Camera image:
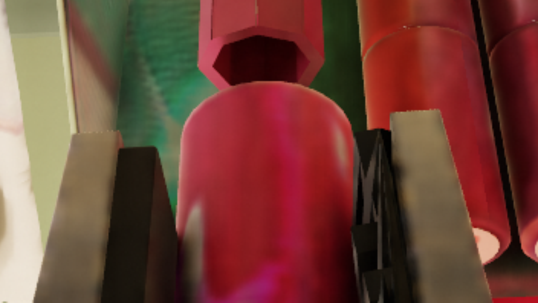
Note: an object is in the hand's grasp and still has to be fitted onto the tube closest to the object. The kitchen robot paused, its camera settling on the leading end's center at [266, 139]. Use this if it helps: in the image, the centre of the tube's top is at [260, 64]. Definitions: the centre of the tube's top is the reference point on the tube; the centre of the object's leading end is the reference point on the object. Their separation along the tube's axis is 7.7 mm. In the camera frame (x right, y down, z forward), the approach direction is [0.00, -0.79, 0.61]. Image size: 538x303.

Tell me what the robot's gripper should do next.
Swing the object's rear end 12 deg away from the camera, pivoting on its leading end. Move the object 2.1 mm towards the camera. Then guide it straight on.
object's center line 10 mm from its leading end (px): [269, 220]
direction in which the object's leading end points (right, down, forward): [0.00, -0.65, 0.76]
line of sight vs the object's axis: 47 deg
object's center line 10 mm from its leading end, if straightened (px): [268, 232]
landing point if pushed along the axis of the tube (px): [266, 76]
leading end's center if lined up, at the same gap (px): [261, 128]
